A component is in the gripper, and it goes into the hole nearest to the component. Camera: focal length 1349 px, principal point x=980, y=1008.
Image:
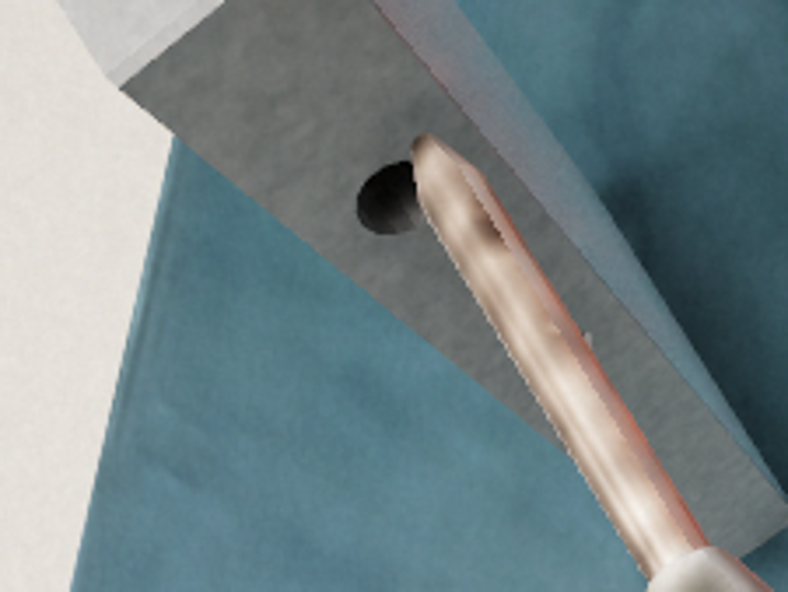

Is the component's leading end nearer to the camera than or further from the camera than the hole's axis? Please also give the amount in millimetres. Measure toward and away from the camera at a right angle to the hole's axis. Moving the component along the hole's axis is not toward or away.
nearer, 8 mm

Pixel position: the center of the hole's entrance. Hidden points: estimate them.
x=400, y=198

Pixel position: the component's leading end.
x=425, y=147

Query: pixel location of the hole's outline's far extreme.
x=419, y=226

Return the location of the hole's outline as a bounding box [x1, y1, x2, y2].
[355, 160, 444, 234]

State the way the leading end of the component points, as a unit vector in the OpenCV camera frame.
[-0.52, -0.85, 0.09]

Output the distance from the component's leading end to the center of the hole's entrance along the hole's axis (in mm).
4 mm

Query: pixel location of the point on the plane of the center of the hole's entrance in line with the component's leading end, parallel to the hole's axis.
x=395, y=99
